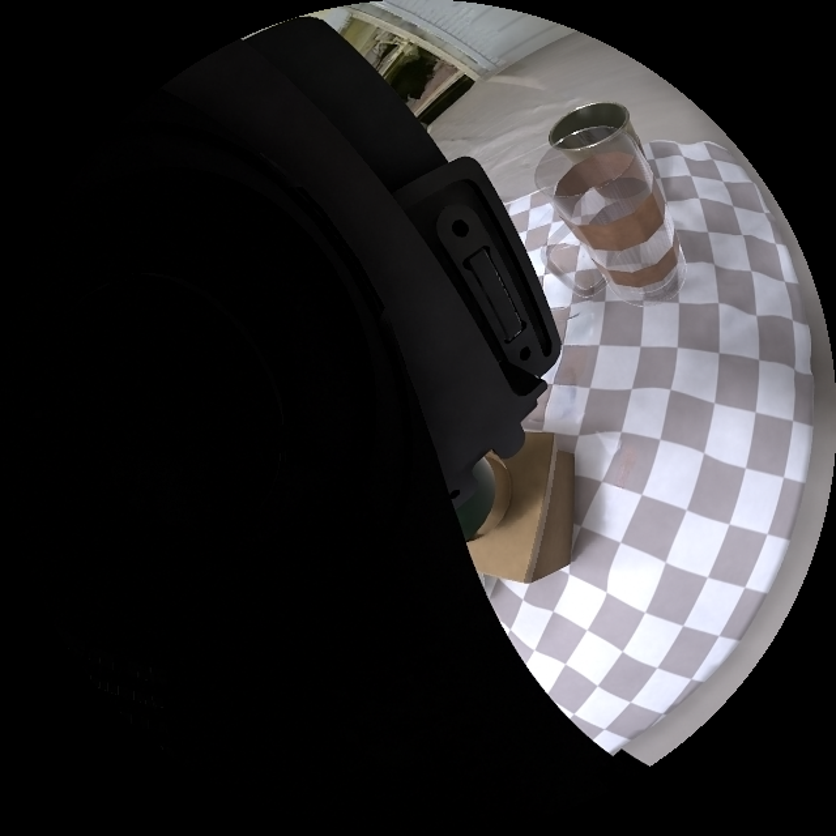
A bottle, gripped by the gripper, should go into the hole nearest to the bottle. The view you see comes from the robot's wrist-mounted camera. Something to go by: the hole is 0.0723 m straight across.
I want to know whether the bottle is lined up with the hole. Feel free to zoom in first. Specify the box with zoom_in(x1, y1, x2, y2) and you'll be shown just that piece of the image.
zoom_in(350, 400, 570, 620)
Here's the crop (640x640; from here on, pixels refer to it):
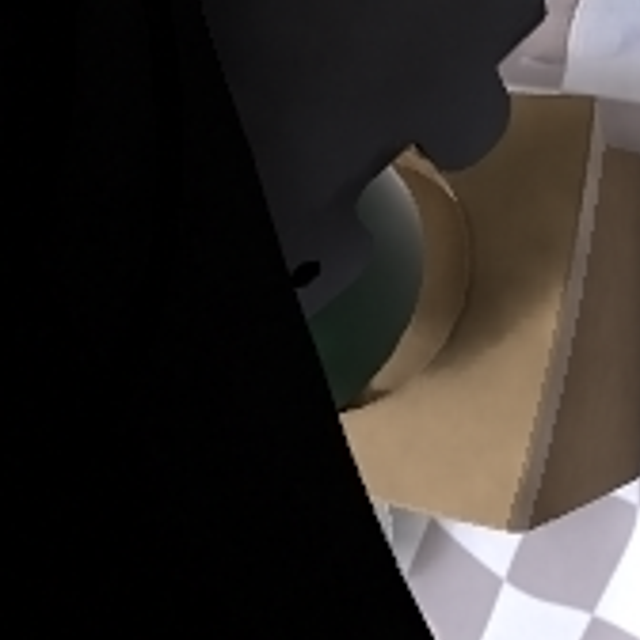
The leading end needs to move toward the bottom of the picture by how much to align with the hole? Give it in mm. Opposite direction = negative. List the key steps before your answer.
Leading end at [266, 282], hole at [322, 269]
Gap along the axis ≈ 25.7 mm
Pushed straight in, it lands at [309, 313]
Its miss has a component of 41.5 px toward the bottom of the picture
Scale that way ≈ 3.88 px/mm
Offset = 41.5 / 3.88 = 10.7 mm
Answer: -10.7
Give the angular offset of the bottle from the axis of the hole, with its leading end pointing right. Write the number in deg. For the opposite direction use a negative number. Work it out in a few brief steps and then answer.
Leading end at [266, 282]
10 mm back along its center line: [241, 262]
If it were straight, that would be at [246, 268]
The difference has a component of 4.9 px left
At about 4.54 px/mm, that's 4.9 / 4.54 = 1.1 mm
Its back end leans asin(1.1 / 10) = 6° that way, so its leading end points right
Answer: 6
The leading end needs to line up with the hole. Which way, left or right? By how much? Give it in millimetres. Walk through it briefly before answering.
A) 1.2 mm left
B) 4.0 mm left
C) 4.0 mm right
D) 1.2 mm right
Leading end at [266, 282], hole at [322, 269]
Gap along the axis ≈ 25.7 mm
Pushed straight in, it lands at [309, 313]
Its miss has a component of 15.8 px left
Scale that way ≈ 3.97 px/mm
Offset = 15.8 / 3.97 = 4.0 mm
Answer: C
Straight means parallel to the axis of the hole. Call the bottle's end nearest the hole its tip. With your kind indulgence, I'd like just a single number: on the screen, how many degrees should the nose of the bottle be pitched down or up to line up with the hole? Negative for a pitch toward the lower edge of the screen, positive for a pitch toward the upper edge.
+9°
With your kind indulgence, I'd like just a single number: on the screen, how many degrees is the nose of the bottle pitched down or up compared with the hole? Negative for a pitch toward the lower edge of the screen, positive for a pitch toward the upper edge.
-9°
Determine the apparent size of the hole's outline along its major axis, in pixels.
297
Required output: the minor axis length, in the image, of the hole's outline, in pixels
260
